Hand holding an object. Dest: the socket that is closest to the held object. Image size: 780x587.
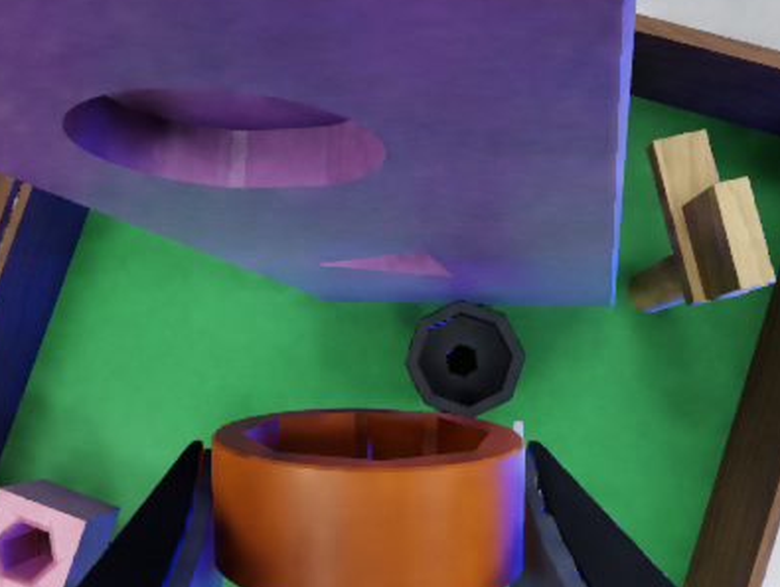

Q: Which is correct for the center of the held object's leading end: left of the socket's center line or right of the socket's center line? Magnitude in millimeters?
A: 17 mm right
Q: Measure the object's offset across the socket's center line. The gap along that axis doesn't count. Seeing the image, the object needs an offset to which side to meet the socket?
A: The left
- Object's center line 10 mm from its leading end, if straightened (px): (361, 527)
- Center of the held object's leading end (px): (366, 432)
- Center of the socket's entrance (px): (227, 148)
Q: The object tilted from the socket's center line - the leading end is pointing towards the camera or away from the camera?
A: Towards
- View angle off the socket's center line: 73°
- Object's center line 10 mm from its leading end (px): (365, 524)
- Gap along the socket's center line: 30 mm
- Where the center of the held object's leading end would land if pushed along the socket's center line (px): (381, 155)
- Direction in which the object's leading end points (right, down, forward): [0.00, -1.00, -0.05]
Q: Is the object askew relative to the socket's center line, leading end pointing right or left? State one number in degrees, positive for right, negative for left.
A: -3
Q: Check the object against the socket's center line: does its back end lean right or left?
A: Right
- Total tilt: 9°
